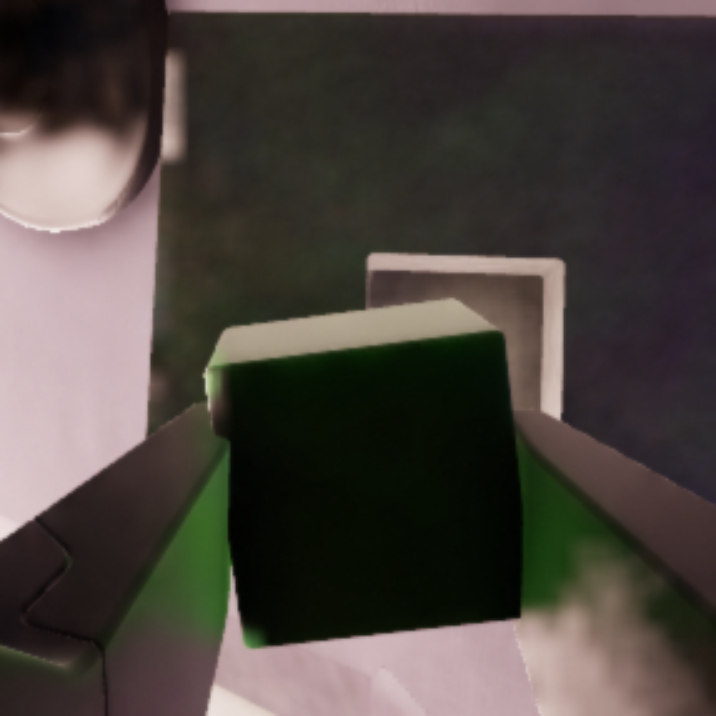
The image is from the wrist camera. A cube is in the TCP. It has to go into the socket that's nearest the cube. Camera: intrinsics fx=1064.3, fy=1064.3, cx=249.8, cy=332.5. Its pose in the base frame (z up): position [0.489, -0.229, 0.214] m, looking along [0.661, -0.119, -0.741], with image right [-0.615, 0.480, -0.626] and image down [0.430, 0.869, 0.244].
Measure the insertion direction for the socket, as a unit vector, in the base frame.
[0.63, 0.00, -0.77]
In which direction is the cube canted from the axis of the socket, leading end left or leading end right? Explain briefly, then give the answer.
Leading end at [353, 427]
20 mm back along its center line: [365, 474]
If it were straight, that would be at [353, 428]
The difference has a component of 11.4 px right
At about 10.35 px/mm, that's 11.4 / 10.35 = 1.1 mm
Its back end leans asin(1.1 / 20) = 3° that way, so its leading end points left
Answer: left
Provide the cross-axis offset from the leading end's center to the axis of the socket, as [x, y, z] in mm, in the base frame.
[-14.4, -1.7, -11.8]
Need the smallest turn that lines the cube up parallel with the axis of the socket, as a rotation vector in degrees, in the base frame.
[10, -3, 8]
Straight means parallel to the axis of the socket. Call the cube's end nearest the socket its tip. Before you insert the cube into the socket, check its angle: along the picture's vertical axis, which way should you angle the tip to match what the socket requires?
Down
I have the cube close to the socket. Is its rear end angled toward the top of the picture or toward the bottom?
Bottom
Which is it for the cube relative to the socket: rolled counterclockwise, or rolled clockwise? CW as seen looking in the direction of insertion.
counterclockwise
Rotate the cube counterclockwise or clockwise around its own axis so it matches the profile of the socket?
clockwise
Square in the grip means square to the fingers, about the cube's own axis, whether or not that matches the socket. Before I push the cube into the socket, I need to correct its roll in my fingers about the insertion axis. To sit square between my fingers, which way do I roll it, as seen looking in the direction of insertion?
Clockwise
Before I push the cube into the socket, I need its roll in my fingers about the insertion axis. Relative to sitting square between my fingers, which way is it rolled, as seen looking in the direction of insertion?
Counterclockwise
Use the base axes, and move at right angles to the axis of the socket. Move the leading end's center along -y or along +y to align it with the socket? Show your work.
Move right ≈ 15.5 mm, along [-0.68, 0.48, -0.56]
Move toward the bottom of the picture ≈ -10.4 mm, along [0.37, 0.88, 0.31]
y: 15.5 × 0.48 + -10.4 × 0.88 = -1.7 mm
Answer: -y
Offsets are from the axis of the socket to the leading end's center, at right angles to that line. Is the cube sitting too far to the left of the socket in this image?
Yes
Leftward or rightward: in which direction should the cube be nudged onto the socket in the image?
Rightward
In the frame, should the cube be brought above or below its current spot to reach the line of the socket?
Above
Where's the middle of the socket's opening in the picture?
[462, 352]
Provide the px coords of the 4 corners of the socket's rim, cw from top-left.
[367, 253], [565, 259], [560, 455], [359, 445]
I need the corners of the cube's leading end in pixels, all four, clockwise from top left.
[221, 327], [458, 296], [483, 525], [253, 553]
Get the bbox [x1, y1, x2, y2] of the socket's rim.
[359, 253, 565, 455]
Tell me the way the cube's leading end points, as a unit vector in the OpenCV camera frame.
[0.04, -0.14, 0.99]
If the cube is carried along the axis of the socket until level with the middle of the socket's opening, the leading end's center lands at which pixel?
[353, 426]
